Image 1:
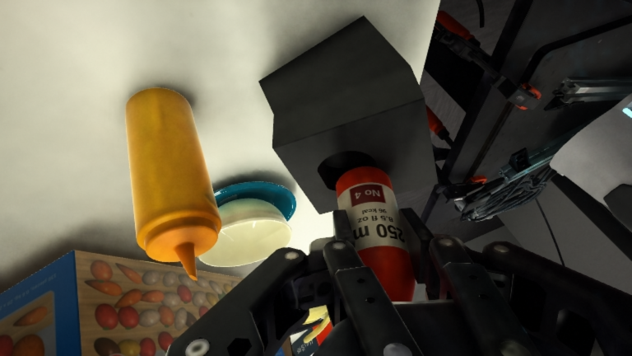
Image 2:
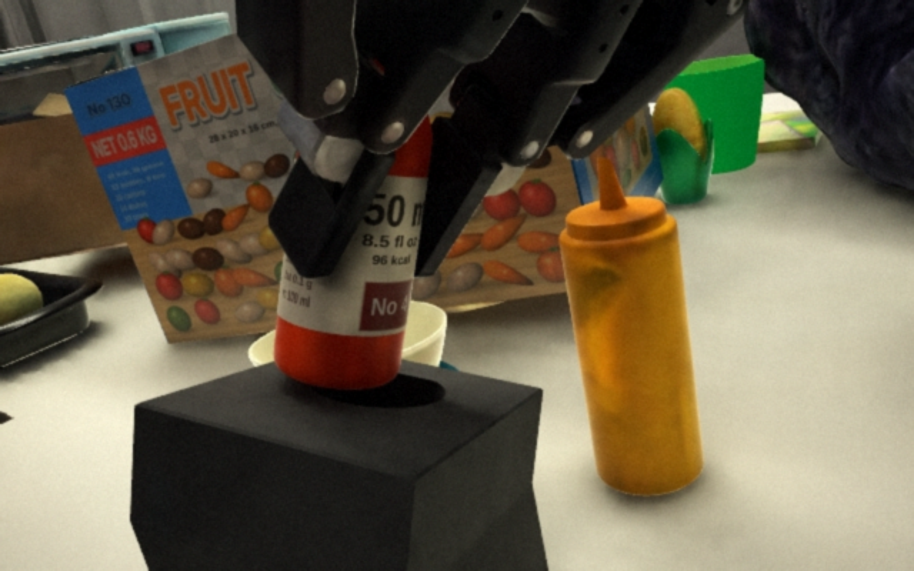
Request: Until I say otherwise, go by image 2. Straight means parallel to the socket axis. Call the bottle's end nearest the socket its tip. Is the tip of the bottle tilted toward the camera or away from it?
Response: away
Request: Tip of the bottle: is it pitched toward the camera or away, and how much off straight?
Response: Away, 2°
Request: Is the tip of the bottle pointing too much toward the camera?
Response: No
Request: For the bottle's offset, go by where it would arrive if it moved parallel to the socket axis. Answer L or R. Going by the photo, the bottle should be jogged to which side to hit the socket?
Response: R
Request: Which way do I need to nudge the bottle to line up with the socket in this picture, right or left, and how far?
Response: Right, 11 mm
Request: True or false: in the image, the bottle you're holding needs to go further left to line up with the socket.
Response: False
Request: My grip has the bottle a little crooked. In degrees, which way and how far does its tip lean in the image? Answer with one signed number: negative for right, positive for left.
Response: 2°
